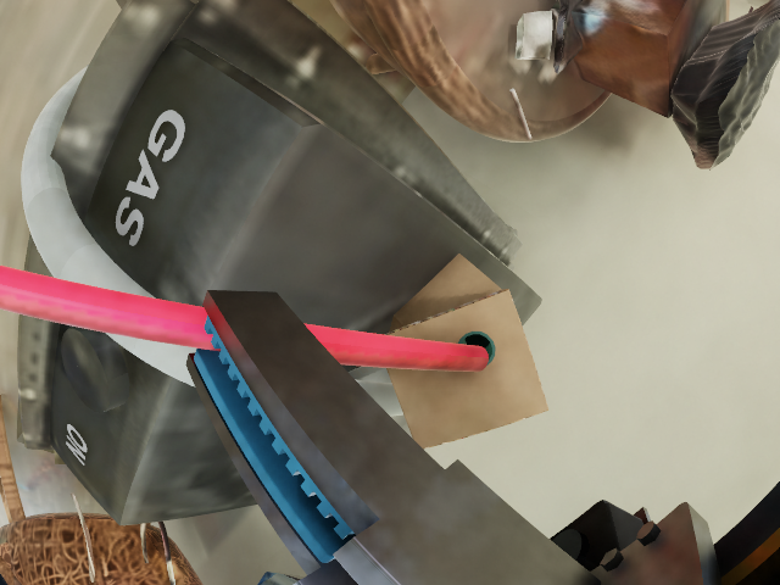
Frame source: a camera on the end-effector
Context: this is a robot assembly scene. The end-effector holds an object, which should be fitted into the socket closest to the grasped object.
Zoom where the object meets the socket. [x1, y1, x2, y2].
[420, 300, 550, 430]
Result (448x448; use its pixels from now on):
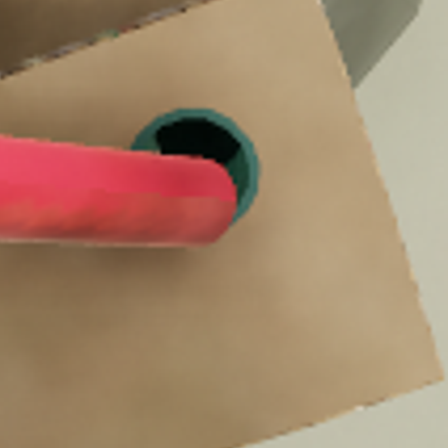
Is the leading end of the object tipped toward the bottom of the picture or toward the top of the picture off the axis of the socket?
Down
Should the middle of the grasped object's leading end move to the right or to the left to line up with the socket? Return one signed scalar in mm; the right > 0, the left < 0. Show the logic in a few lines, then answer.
Leading end at [197, 202], socket at [192, 173]
Gap along the axis ≈ 4.1 mm
Pushed straight in, it lands at [198, 196]
Its miss has a component of 6.5 px to the right
Scale that way ≈ 8.84 px/mm
Offset = 6.5 / 8.84 = 0.7 mm
Final answer: -0.7
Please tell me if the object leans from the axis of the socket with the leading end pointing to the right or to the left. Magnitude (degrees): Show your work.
Leading end at [197, 202]
30 mm back along its center line: [15, 188]
If it were straight, that would be at [189, 266]
The difference has a component of 182.7 px to the left
At about 11.26 px/mm, that's 182.7 / 11.26 = 16.2 mm
Its back end leans asin(16.2 / 30) = 33° that way, so its leading end points to the right
Final answer: Right, 33°
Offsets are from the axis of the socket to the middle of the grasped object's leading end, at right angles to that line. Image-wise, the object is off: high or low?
Low
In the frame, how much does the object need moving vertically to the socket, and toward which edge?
2.6 mm, toward the top edge
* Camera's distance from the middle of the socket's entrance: 14.1 cm
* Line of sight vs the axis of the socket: 9°
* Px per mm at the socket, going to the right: 8.8
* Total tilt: 35°
